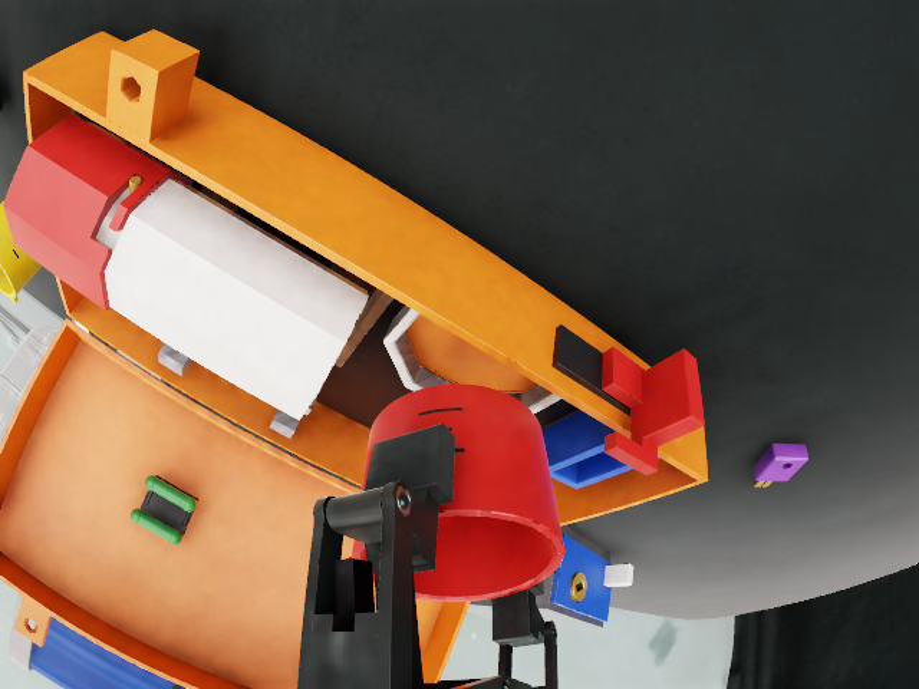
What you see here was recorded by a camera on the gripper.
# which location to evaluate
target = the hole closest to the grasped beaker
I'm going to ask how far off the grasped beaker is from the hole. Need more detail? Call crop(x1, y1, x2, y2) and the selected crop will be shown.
crop(250, 190, 710, 650)
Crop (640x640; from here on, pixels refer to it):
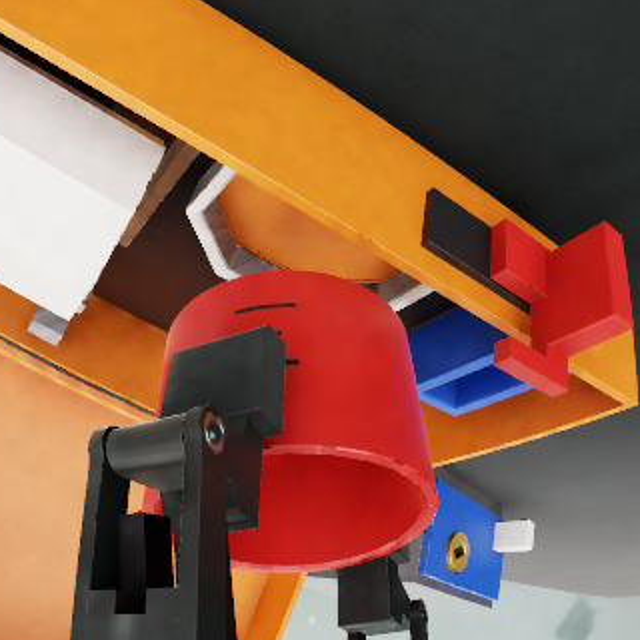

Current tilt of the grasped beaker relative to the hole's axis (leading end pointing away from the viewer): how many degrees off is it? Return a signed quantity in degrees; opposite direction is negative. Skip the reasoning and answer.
15

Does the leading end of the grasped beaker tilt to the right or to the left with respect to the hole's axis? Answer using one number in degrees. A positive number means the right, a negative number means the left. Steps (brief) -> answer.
Leading end at [287, 358]
30 mm back along its center line: [289, 470]
If it were straight, that would be at [255, 479]
The difference has a component of 29.6 px to the right
At about 4.88 px/mm, that's 29.6 / 4.88 = 6.1 mm
Its back end leans asin(6.1 / 30) = 12° that way, so its leading end points to the left
So: -12

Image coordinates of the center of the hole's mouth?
[316, 249]

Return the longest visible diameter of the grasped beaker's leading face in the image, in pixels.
241 px

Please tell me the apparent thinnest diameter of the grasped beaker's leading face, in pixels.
157 px

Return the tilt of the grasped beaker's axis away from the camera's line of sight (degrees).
50°

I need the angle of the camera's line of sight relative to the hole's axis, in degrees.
53°

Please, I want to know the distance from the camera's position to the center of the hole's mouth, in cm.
16.4 cm

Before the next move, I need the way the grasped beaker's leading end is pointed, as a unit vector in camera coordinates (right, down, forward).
[-0.02, -0.59, 0.80]

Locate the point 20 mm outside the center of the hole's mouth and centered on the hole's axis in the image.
[300, 313]

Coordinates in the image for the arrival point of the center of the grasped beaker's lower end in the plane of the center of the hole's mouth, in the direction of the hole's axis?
[314, 249]

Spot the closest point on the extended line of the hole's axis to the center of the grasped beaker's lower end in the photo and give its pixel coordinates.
[289, 358]
